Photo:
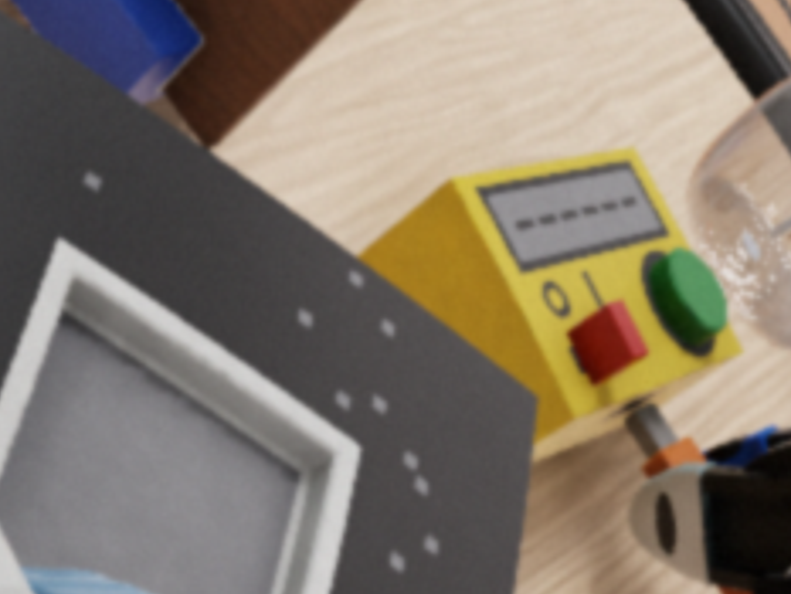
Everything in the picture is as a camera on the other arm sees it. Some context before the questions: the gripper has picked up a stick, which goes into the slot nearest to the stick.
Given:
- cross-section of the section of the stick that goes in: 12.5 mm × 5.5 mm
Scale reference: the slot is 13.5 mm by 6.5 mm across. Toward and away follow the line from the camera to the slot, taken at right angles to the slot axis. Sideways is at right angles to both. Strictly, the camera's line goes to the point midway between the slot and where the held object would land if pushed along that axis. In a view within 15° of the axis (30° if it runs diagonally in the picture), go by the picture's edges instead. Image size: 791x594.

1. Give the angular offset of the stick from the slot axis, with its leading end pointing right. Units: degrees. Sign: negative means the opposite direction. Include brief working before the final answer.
Leading end at (637, 410)
10 mm back along its center line: (656, 439)
If it were straight, that would be at (652, 442)
The difference has a component of 5.3 px right
At about 3.4 px/mm, that's 5.3 / 3.4 = 1.6 mm
Its back end leans asin(1.6 / 10) = 9° that way, so its leading end points left
Answer: -9

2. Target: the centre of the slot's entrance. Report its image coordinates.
(632, 405)

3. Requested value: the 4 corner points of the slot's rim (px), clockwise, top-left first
(610, 416), (629, 404), (653, 394), (634, 406)

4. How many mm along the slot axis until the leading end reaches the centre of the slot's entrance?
1.4 mm

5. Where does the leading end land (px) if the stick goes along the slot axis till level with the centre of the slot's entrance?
(635, 406)

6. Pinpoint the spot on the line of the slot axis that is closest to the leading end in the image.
(634, 409)
